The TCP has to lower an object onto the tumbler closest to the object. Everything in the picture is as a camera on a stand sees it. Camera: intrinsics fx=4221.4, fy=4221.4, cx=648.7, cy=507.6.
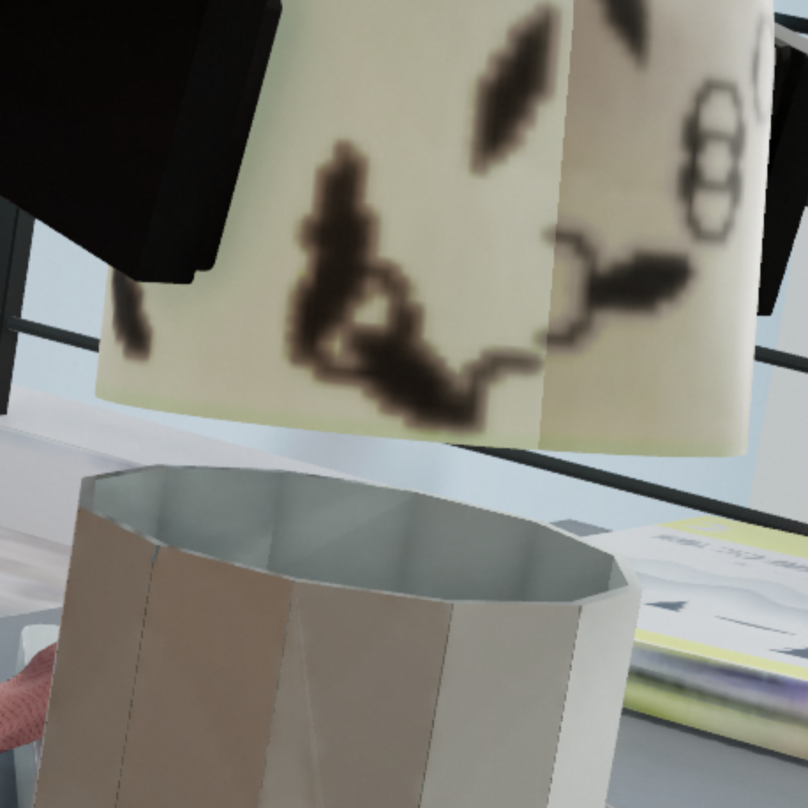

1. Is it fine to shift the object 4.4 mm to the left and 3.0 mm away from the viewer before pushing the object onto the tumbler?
No. Tilt the object's back end 4.2° to the right and 6.5° toward the viewer, pivoting on its bottom. Then make that move, and guide it straight on.

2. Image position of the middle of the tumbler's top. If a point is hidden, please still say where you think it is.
(360,532)

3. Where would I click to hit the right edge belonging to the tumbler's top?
(641,577)

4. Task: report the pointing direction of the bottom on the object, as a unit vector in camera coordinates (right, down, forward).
[-0.09, 0.99, 0.07]

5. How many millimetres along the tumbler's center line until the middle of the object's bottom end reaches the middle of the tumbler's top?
12.6 mm

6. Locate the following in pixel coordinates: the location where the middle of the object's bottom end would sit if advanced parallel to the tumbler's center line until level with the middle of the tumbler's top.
(402,544)

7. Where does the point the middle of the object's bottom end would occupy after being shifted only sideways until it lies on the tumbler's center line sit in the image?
(380,411)
